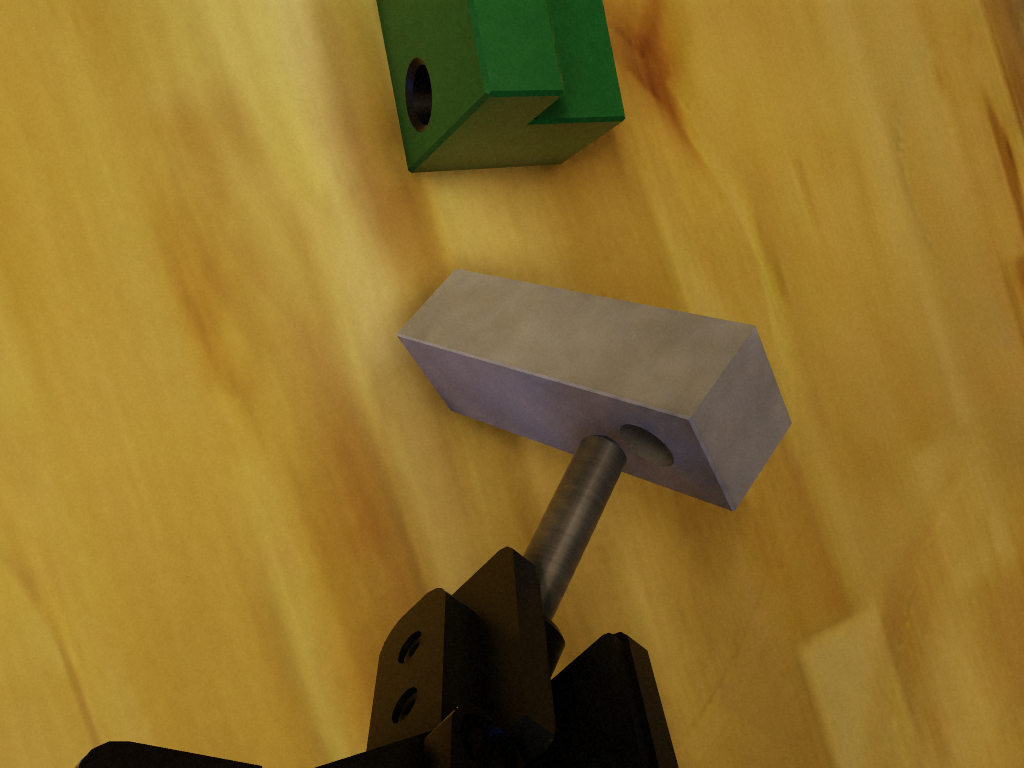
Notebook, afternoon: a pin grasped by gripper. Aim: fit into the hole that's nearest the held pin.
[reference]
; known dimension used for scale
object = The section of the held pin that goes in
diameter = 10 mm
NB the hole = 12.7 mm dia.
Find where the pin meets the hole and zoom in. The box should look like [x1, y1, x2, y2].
[410, 320, 720, 630]
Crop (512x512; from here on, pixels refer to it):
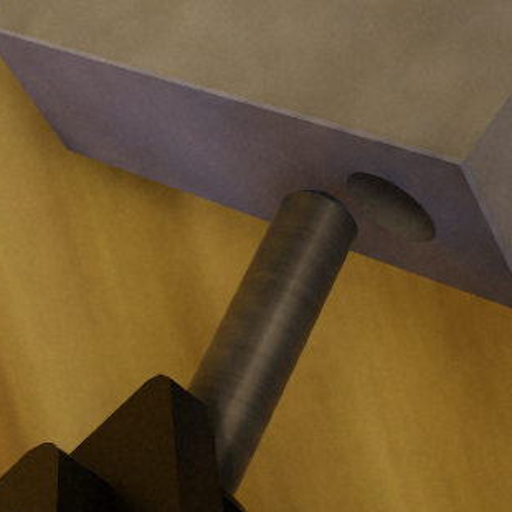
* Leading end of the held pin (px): [324, 207]
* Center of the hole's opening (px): [390, 207]
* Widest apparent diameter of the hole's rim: 105 px
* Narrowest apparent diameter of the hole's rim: 41 px
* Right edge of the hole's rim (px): [433, 238]
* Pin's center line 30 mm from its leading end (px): [222, 415]
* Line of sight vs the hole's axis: 66°
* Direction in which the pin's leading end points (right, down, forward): [0.43, -0.74, 0.51]
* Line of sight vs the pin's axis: 60°
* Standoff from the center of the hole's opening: 4.9 mm
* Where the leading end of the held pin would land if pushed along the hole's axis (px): [346, 177]
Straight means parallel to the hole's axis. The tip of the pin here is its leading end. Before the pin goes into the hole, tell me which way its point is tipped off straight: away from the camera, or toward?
Away
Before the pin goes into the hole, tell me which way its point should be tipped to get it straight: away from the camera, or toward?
Toward
